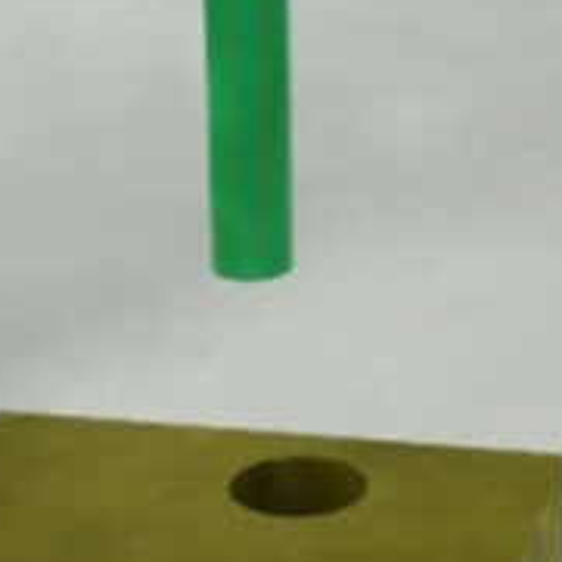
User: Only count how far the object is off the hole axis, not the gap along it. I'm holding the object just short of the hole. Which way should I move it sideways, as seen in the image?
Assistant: Right.
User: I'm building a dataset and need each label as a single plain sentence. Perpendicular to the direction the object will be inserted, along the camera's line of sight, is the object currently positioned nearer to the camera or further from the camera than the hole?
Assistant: It is positioned further from the camera.
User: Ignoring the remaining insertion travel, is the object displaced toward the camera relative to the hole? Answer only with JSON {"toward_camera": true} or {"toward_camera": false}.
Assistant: {"toward_camera": false}
